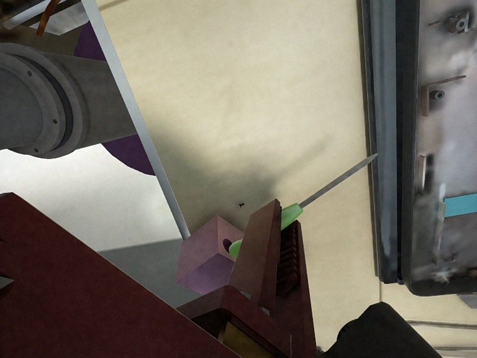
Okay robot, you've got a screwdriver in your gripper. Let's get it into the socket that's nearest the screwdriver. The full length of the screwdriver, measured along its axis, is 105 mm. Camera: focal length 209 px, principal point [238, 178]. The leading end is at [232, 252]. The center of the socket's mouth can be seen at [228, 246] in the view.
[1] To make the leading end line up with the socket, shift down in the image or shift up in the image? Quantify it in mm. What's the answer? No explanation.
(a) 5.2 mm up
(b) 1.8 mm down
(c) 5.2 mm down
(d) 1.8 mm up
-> a

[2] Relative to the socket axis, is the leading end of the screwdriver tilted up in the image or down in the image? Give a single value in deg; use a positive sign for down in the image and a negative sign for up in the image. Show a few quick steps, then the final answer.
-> Leading end at [232, 252]
50 mm back along its center line: [292, 212]
If it were straight, that would be at [292, 212]
The difference has a component of 0.0 px up in the image
At about 1.71 px/mm, that's 0.0 / 1.71 = 0.0 mm
Its rear end leans asin(0.0 / 50) = 0° that way
Answer: 0

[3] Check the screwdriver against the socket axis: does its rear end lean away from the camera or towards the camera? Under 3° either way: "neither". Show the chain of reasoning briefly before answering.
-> If it were straight, the screwdriver would be seen about 59° from end-on
It's seen about 58° from end-on
Its rear end leans 59 - 58 = 1° towards the camera, so its leading end points away from the camera
Answer: neither

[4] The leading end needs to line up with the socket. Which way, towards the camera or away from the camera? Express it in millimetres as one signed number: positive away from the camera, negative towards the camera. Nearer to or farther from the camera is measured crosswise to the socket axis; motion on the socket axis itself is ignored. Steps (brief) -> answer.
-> Leading end at [232, 252], socket at [228, 246]
Gap along the axis ≈ 5.8 mm
Pushed straight in, it lands at [226, 256]
Its miss has a component of 7.3 px towards the camera
Scale that way ≈ 0.76 px/mm
Offset = 7.3 / 0.76 = 9.6 mm
Answer: +9.6
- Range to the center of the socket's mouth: 16.3 cm
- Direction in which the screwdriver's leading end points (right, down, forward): [-0.73, 0.61, 0.33]
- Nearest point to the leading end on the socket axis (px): [234, 242]
